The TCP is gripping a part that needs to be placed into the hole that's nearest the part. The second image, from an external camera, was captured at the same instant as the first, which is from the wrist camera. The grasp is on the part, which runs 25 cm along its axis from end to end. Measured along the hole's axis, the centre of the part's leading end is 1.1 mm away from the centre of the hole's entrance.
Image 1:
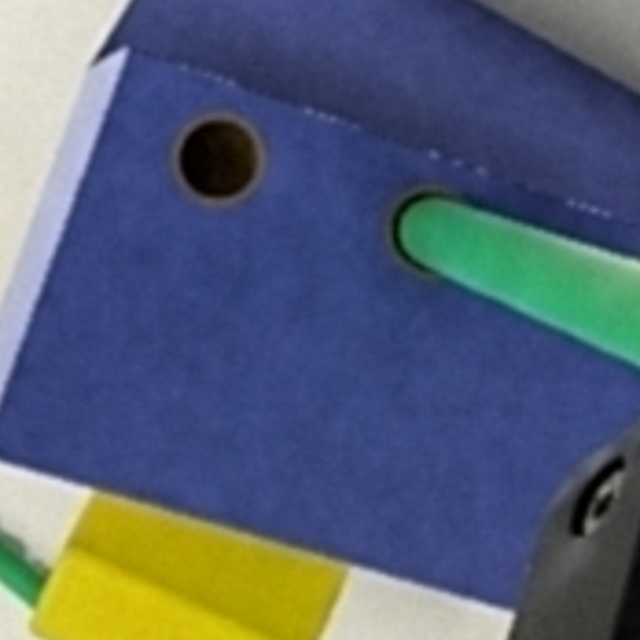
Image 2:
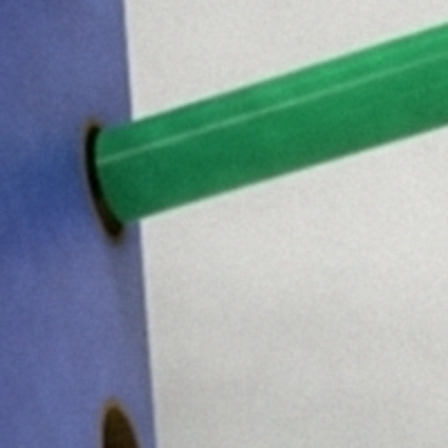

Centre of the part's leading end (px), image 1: (435, 232)
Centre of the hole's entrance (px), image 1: (433, 232)
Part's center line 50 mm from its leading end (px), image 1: (551, 278)
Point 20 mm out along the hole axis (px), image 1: (480, 233)
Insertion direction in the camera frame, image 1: [-0.33, 0.12, 0.94]
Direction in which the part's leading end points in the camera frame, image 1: [-0.30, 0.04, 0.95]
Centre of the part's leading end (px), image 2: (116, 176)
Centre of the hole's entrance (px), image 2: (105, 181)
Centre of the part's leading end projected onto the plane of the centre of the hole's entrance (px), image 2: (104, 179)
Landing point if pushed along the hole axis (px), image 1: (432, 232)
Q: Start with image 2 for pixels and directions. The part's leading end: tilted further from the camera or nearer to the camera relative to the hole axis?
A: Further
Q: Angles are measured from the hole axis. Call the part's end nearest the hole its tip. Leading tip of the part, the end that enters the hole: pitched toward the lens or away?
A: Away
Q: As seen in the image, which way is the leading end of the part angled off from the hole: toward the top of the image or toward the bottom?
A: bottom
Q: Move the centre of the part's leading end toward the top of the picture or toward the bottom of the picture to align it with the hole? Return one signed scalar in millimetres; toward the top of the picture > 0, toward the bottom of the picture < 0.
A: -0.2
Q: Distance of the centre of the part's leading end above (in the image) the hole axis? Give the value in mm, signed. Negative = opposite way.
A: +0.2
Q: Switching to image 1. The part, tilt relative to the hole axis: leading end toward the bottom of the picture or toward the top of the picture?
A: Up
